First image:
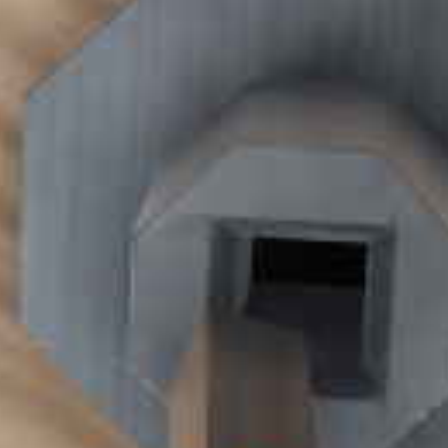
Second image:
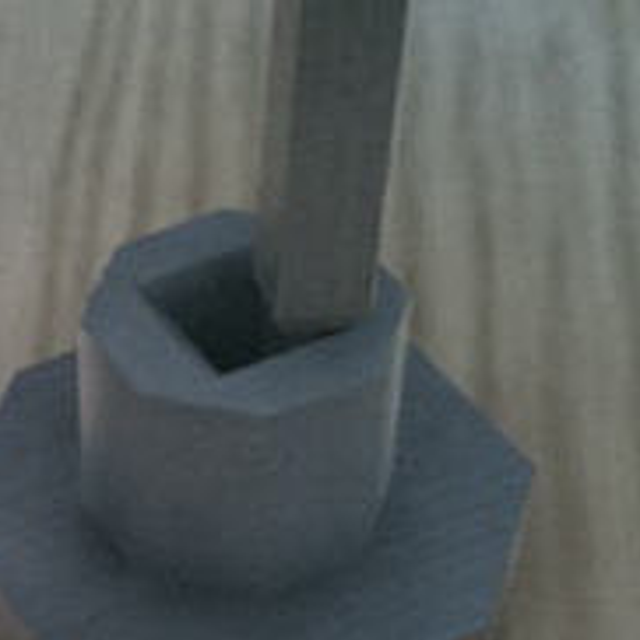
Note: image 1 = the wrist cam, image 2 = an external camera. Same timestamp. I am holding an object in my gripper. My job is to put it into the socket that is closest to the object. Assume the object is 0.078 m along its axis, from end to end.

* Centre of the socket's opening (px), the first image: [299, 309]
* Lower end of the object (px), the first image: [237, 354]
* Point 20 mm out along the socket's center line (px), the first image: [285, 410]
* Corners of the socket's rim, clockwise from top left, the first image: [218, 223], [388, 233], [379, 393], [211, 384]
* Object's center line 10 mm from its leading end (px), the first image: [240, 417]
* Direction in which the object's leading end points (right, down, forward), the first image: [-0.09, -0.33, 0.94]
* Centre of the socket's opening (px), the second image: [243, 305]
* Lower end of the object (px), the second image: [309, 311]
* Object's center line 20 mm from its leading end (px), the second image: [332, 77]
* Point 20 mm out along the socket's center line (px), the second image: [252, 92]
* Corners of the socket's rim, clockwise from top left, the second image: [138, 288], [271, 240], [352, 323], [214, 374]
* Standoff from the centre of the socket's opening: 1.0 mm
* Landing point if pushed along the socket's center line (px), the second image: [308, 321]
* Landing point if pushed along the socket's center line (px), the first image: [238, 350]

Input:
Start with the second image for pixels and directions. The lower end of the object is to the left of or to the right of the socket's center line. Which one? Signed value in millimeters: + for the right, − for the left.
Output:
5.0

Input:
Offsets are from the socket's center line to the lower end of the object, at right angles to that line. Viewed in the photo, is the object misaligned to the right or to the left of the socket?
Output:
Right

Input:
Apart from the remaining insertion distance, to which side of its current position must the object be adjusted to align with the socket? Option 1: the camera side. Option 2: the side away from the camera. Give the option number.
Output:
2

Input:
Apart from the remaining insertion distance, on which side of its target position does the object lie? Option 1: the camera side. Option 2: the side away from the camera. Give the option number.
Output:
1

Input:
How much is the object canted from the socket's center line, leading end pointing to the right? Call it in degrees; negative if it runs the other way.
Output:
-1

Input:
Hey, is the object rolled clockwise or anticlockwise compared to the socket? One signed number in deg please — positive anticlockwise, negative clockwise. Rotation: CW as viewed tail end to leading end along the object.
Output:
-17

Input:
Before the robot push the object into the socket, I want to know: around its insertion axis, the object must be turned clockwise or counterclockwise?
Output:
Counterclockwise

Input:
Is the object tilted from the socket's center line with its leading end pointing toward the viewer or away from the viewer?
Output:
Toward

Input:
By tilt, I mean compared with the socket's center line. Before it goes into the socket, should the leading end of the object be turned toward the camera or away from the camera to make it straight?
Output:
away
